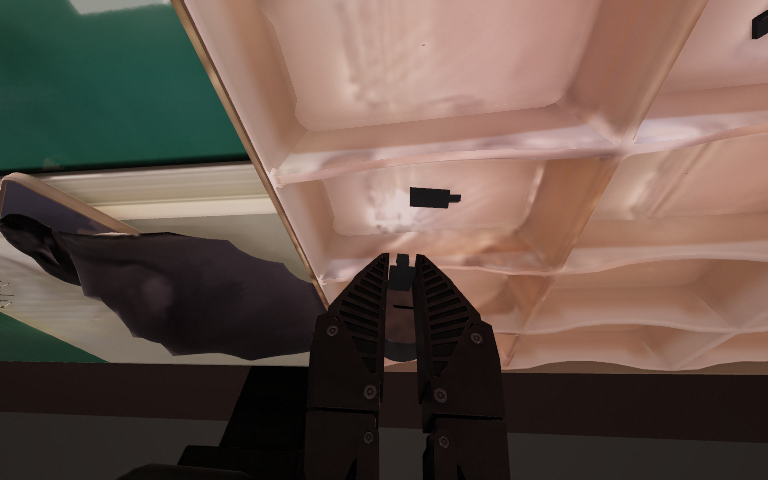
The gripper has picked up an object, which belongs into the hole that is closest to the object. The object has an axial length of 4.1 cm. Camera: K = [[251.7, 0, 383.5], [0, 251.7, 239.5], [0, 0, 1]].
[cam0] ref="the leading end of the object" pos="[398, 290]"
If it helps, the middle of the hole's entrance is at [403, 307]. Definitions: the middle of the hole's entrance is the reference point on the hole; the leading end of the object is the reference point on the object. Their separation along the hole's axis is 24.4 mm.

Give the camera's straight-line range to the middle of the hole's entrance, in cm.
18.7 cm
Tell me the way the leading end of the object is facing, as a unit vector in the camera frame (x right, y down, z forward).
[-0.03, 0.59, 0.81]
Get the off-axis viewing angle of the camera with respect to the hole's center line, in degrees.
32.1 degrees
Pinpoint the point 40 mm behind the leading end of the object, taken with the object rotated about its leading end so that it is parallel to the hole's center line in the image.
[404, 246]
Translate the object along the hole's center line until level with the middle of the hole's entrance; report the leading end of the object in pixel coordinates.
[395, 311]
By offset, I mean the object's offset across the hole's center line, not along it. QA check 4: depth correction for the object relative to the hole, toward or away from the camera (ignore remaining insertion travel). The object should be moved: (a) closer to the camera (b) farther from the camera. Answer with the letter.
b
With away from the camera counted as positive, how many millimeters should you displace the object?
4.1 mm
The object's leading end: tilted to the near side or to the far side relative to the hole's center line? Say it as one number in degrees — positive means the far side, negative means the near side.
+10.2
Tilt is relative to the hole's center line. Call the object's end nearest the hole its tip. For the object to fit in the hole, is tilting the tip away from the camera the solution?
No
